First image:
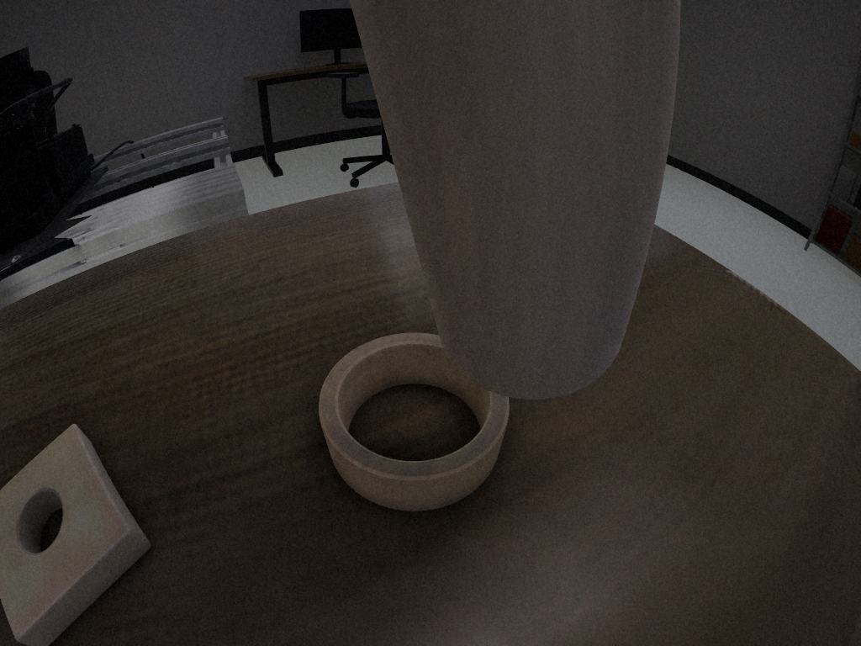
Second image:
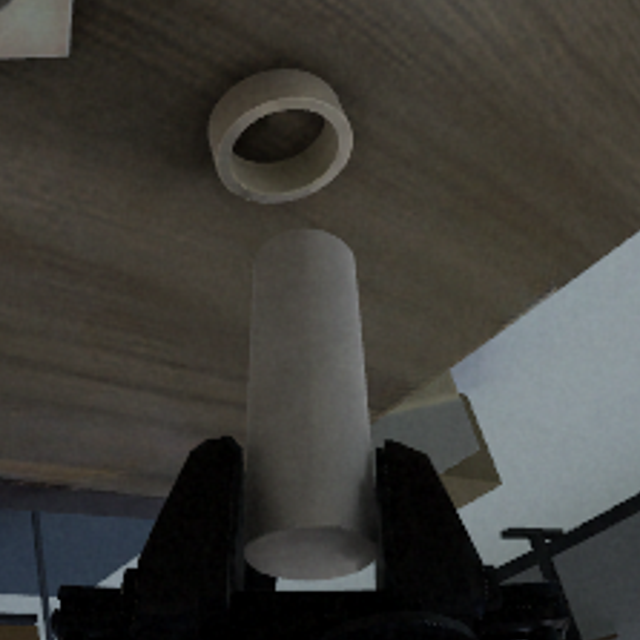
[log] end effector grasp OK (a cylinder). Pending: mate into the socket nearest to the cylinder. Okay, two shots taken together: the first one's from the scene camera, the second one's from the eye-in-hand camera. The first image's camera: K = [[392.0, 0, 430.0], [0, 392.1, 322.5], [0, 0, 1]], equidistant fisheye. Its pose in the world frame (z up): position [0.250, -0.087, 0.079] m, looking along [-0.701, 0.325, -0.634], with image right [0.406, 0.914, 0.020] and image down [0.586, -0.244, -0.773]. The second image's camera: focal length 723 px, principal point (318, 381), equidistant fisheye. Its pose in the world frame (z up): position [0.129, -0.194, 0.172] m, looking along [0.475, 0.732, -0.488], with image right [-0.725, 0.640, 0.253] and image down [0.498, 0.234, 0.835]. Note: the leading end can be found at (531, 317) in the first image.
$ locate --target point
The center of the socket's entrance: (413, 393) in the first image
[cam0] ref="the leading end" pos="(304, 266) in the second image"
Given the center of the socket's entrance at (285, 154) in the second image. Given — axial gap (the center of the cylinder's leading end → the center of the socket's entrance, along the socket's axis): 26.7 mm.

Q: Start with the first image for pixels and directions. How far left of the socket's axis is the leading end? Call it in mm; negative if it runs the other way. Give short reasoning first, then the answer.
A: Leading end at (531, 317), socket at (413, 393)
Gap along the axis ≈ 26.7 mm
Pushed straight in, it lands at (505, 420)
Its miss has a component of 94.8 px right
Scale that way ≈ 4.86 px/mm
Offset = 94.8 / 4.86 = 19.5 mm
Answer: -19.5

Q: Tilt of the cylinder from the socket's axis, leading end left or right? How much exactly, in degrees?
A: right, 10°

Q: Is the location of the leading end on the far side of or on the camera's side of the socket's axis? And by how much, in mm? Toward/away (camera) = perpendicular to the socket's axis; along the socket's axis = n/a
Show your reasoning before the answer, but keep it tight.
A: The first image: leading end at (531, 317), socket at (413, 393)
The second image: leading end at (304, 266), socket at (285, 154)
Let g be the gap along the axis, d the offset away from the first image's camera, and s the offset to the right in the first image
s ≈ 19.5 mm
In the first image it looks 11.1 mm out along the axis: 0.65 g + 0.75 d - 0.14 s = 11.1
In the second image it looks -5.6 mm across the axis (right is positive): 1.0 d - 0.05 s = -5.6
Solving: g = 26.6 mm, d = -4.6 mm
Answer: camera's side, 4.6 mm

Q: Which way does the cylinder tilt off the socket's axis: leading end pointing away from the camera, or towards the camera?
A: away
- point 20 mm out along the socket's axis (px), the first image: (412, 319)
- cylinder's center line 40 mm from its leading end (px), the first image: (522, 41)
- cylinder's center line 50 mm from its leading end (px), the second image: (306, 406)
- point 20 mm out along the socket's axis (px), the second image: (302, 201)
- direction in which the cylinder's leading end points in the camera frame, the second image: [-0.02, -0.79, 0.62]
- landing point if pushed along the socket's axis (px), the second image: (283, 202)
